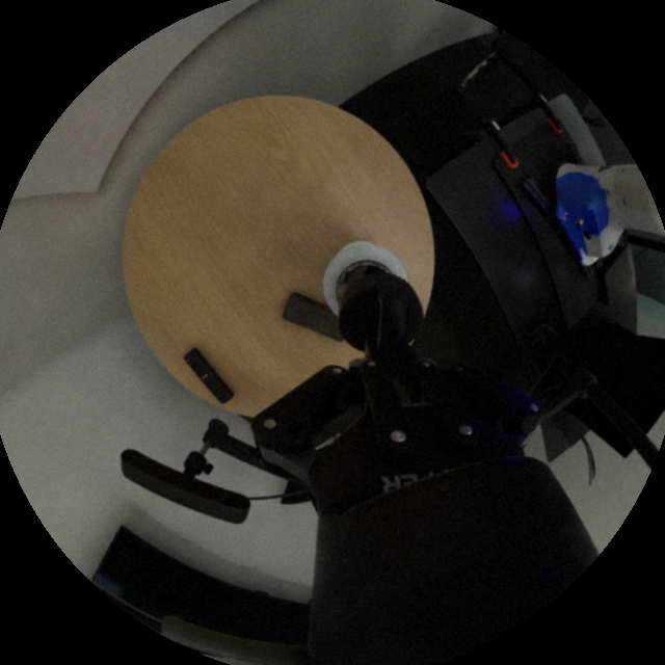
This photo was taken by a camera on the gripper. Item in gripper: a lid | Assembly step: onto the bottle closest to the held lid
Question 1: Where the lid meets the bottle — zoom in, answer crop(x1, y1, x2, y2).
crop(260, 220, 460, 420)
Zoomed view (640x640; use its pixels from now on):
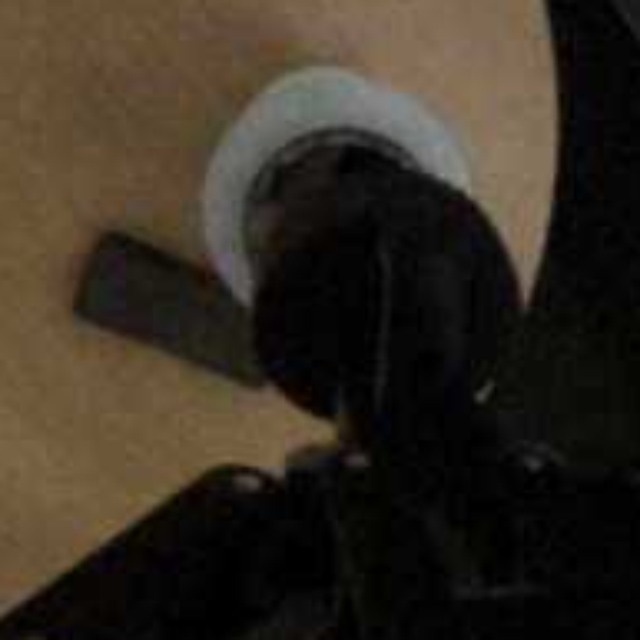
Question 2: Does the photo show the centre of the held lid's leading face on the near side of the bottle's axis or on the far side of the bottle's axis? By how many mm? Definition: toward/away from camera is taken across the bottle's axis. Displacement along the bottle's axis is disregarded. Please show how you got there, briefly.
Leading end at [379, 282], bottle at [345, 239]
Gap along the axis ≈ 18.5 mm
Pushed straight on, it lands at [373, 263]
Its miss has a component of 31.2 px to the far side
Scale that way ≈ 3.36 px/mm
Offset = 31.2 / 3.36 = 9.3 mm
=> 9.3 mm to the far side
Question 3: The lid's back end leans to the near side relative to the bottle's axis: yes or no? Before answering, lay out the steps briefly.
Leading end at [379, 282]
50 mm back along its center line: [404, 413]
If it were straight, that would be at [403, 353]
The difference has a component of 63.2 px to the far side
At about 4.29 px/mm, that's 63.2 / 4.29 = 14.7 mm
Its back end leans asin(14.7 / 50) = 17° that way, so its leading end points to the near side
=> No
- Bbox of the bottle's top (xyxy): [245, 140, 443, 332]
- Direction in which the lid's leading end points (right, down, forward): [0.04, -0.64, 0.76]
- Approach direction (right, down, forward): [0.08, -0.39, 0.92]
